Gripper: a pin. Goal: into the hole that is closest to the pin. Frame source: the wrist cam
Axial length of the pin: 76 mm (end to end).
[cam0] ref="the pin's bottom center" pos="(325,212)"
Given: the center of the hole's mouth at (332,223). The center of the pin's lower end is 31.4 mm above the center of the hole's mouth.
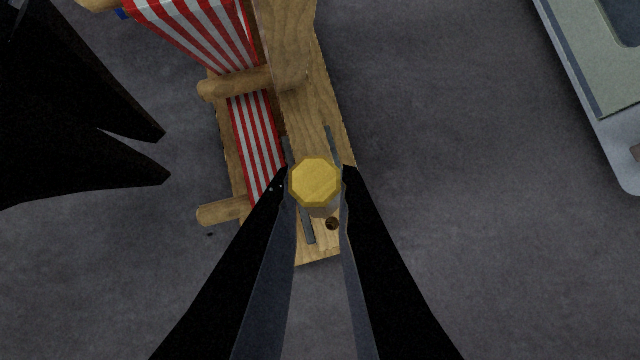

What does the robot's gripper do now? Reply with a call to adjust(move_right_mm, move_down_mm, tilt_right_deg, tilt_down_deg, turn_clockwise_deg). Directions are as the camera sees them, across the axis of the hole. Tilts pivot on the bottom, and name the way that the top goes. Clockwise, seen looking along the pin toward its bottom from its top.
adjust(5.1, 2.2, 4, -1, 0)
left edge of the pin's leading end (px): (318,212)
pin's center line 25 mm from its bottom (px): (323,206)
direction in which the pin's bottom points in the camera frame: [0.05, 0.20, 0.98]
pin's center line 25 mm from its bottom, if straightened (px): (327,204)
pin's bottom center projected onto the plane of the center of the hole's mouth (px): (323,219)
